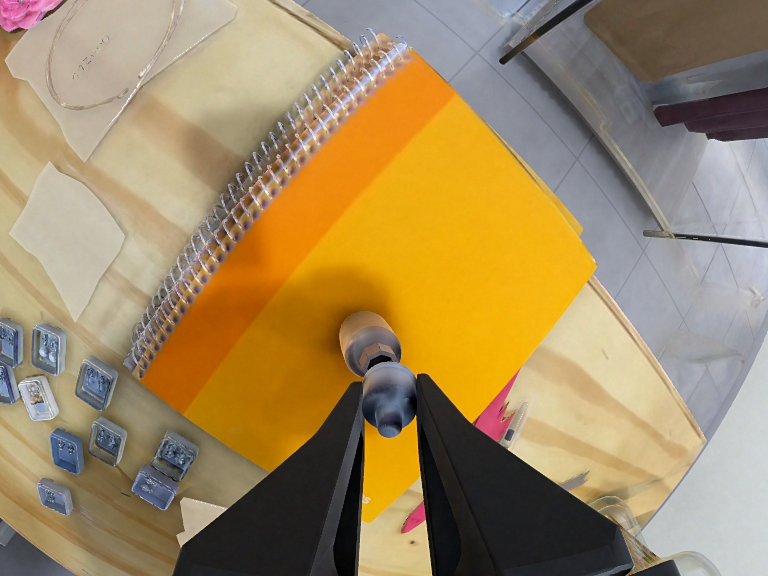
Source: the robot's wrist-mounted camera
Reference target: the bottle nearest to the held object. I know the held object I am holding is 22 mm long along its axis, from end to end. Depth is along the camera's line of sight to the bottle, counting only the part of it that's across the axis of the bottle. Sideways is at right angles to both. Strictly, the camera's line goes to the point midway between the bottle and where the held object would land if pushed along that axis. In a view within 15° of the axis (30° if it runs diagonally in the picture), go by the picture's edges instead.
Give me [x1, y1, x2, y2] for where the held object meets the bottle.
[330, 300, 470, 440]
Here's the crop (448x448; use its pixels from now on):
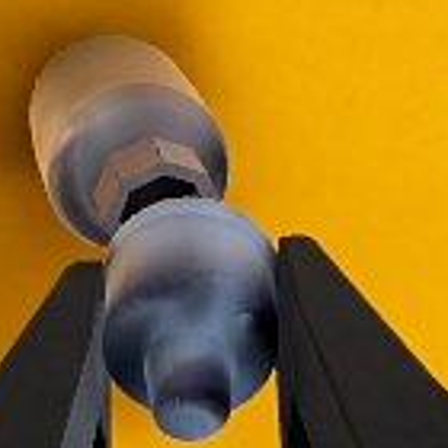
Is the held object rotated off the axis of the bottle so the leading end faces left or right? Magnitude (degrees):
Right, 13.7°
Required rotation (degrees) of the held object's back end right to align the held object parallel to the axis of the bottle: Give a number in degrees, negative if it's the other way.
+13.7
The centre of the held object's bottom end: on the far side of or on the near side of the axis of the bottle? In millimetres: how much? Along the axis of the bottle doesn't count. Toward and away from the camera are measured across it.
Far side, 0.7 mm
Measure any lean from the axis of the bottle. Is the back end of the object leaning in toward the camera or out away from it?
away
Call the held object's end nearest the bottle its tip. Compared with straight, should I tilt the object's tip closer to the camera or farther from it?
Farther from the camera.
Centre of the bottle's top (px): (165, 218)
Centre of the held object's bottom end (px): (192, 273)
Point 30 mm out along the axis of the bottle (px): (234, 354)
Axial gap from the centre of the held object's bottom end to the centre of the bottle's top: 12.6 mm
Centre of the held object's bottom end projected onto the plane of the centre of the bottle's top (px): (167, 224)
